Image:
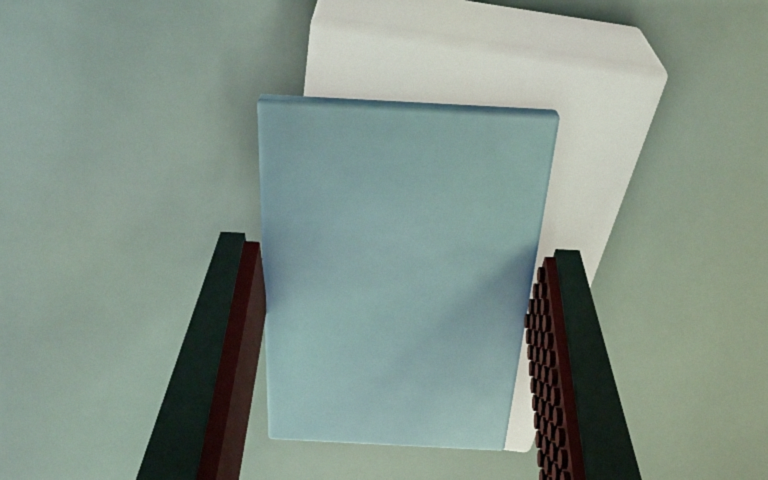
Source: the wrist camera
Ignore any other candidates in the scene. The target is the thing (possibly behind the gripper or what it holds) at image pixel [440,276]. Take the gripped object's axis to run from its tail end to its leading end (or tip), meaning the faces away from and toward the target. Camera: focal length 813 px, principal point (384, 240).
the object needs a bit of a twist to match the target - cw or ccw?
cw
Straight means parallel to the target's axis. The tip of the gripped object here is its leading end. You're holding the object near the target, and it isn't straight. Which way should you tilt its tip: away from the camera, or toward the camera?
toward
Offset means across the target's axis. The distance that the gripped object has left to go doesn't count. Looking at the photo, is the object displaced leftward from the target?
Yes
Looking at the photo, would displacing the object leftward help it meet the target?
No
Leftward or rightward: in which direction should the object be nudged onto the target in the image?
Rightward
